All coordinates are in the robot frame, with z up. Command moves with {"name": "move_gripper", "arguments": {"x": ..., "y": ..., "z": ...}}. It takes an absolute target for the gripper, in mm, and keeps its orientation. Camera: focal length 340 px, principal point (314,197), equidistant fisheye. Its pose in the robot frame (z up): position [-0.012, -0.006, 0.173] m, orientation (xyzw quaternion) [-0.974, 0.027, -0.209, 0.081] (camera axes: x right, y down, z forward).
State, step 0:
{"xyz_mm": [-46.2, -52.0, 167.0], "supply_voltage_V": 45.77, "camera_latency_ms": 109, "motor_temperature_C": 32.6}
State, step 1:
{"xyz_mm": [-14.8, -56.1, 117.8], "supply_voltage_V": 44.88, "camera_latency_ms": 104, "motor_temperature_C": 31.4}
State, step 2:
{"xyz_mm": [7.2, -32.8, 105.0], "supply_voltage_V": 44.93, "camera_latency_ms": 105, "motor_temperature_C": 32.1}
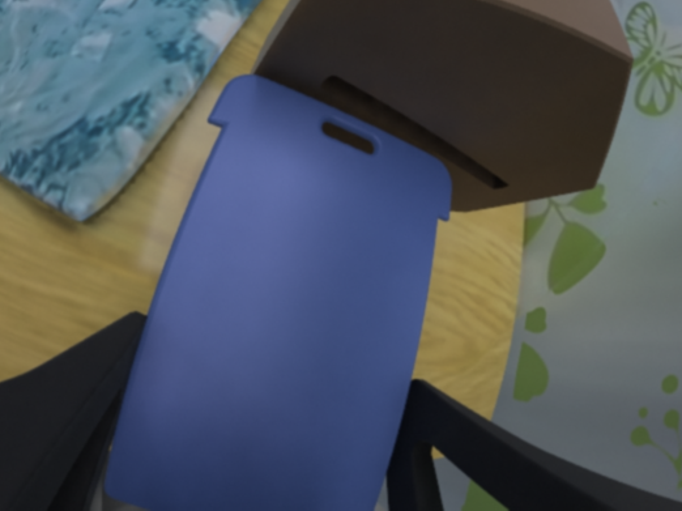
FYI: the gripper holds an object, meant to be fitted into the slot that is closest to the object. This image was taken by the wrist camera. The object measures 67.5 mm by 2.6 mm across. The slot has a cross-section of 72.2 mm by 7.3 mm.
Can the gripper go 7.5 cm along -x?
{"name": "move_gripper", "arguments": {"x": -67.8, "y": -32.8, "z": 105.0}}
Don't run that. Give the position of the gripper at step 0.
[-46.2, -52.0, 167.0]
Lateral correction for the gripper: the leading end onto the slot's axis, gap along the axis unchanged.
{"name": "move_gripper", "arguments": {"x": 29.1, "y": -41.5, "z": 109.9}}
